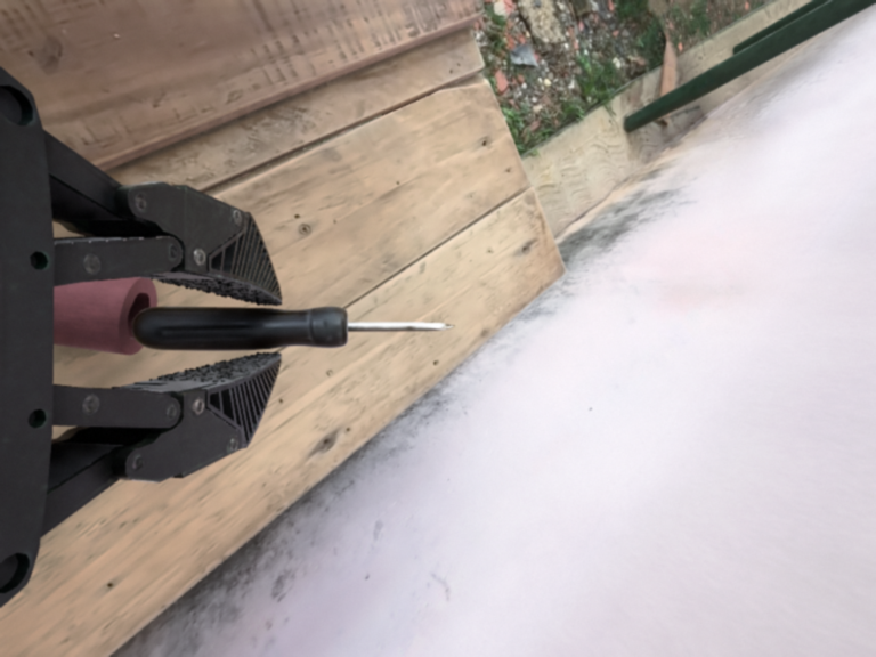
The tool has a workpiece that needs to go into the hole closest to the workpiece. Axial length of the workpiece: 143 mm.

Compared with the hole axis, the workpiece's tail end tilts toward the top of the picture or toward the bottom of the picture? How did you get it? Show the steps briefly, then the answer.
Leading end at [134, 327]
50 mm back along its center line: [257, 327]
If it were straight, that would be at [256, 346]
The difference has a component of 18.5 px toward the top of the picture
At about 2.21 px/mm, that's 18.5 / 2.21 = 8.4 mm
Its tail end leans asin(8.4 / 50) = 10° that way, so its leading end points toward the bottom of the picture
So: up
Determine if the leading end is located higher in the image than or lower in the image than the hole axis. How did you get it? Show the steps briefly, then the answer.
Leading end at [134, 327], hole at [139, 316]
Gap along the axis ≈ 2.8 mm
Pushed straight in, it lands at [127, 326]
Its miss has a component of 12.4 px toward the bottom of the picture
Scale that way ≈ 2.28 px/mm
Offset = 12.4 / 2.28 = 5.4 mm
So: lower
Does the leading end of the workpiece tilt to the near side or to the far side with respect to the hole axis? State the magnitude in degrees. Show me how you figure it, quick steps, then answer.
If it were straight, the workpiece would be seen about 68° from end-on
It's seen about 66° from end-on
Its tail end leans 68 - 66 = 2° to the near side, so its leading end points to the far side
So: 2 degrees to the far side
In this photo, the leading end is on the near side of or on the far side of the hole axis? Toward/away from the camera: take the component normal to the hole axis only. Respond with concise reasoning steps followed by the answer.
Leading end at [134, 327], hole at [139, 316]
Gap along the axis ≈ 2.8 mm
Pushed straight in, it lands at [127, 326]
Its miss has a component of 9.8 px to the near side
Scale that way ≈ 1.04 px/mm
Offset = 9.8 / 1.04 = 9.4 mm
So: near side
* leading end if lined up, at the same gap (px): [146, 317]
